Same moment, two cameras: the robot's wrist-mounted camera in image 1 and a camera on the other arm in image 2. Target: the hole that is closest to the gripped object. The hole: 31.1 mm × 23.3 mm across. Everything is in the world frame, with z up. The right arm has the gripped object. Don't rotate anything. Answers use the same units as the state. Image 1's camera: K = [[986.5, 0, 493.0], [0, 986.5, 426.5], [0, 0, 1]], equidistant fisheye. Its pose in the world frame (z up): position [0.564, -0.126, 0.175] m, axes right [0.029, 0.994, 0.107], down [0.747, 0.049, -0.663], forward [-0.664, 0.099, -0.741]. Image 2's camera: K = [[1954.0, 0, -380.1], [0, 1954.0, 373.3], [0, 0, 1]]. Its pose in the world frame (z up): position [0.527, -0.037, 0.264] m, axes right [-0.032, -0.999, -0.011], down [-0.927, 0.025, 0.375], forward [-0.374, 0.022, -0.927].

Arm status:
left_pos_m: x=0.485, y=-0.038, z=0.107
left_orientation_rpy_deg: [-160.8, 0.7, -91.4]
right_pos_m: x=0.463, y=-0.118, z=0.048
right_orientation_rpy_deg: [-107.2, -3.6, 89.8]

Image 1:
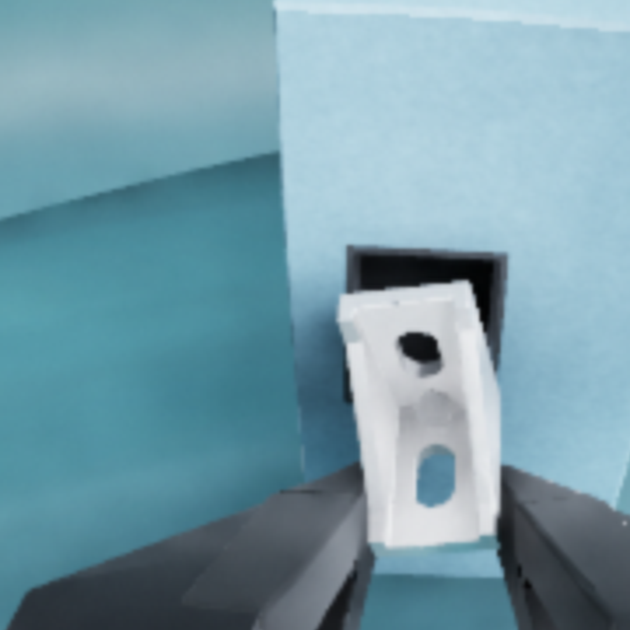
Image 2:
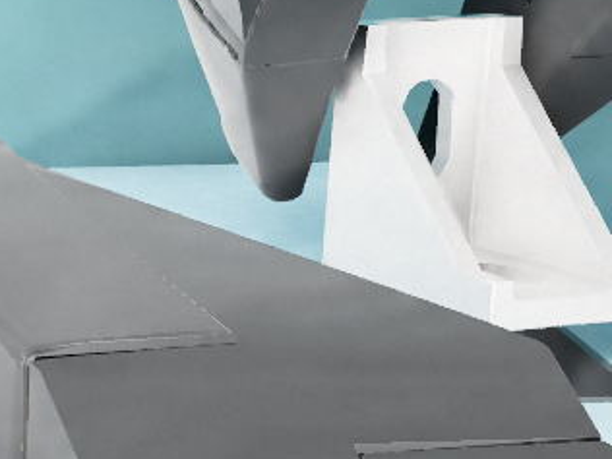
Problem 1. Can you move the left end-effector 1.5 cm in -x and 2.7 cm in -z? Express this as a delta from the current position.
x=-0.015, y=0.000, z=-0.027
